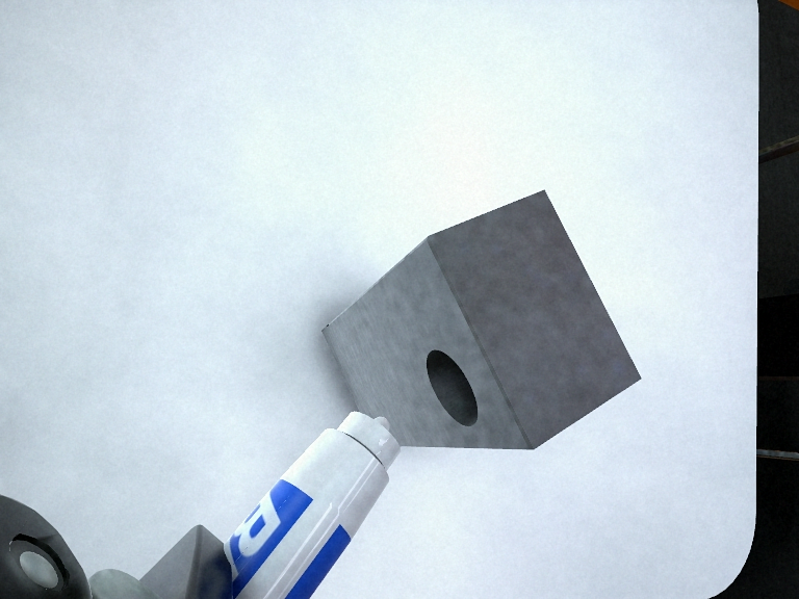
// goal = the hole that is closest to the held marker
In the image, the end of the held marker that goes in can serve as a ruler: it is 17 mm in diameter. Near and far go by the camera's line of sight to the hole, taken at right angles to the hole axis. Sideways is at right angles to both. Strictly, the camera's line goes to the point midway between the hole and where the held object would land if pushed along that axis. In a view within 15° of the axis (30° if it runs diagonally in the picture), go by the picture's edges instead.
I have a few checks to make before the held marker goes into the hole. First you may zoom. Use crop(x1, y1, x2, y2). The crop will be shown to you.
crop(140, 139, 600, 599)
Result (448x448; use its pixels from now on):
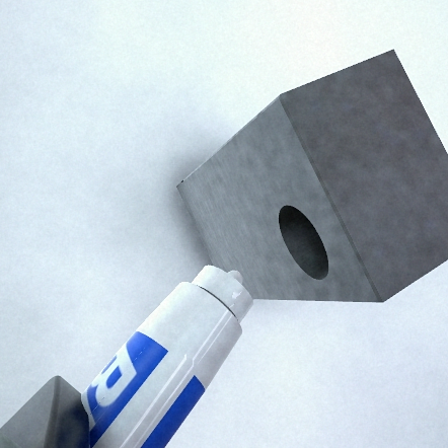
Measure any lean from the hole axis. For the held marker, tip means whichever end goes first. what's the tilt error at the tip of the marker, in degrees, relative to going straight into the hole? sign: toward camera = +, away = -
-4°
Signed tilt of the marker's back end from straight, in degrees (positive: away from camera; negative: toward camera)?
-4°
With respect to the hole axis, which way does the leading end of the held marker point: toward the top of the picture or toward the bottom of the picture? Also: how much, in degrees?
up, 22 deg
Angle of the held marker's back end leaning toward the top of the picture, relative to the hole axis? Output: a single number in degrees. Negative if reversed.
-22
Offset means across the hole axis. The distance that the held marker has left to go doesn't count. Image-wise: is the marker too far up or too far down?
Too far up
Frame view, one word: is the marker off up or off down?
up
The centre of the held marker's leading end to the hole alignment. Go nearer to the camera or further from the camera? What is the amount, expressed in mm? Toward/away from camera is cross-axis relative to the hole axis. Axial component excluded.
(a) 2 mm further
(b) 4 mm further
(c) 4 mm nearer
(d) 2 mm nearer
b
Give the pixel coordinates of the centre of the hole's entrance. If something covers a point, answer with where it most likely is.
(302, 242)
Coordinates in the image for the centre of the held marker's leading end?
(239, 272)
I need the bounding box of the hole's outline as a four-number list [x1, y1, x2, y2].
[278, 205, 328, 279]
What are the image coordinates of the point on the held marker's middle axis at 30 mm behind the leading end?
(140, 399)
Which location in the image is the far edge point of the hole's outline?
(288, 250)
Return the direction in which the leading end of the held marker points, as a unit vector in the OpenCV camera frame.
[0.58, -0.64, 0.50]
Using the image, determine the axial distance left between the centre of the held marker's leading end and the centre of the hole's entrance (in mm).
18 mm
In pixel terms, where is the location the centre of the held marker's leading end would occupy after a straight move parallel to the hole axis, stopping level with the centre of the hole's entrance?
(307, 235)
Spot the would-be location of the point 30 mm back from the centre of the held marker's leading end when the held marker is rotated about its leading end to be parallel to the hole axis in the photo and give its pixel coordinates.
(101, 347)
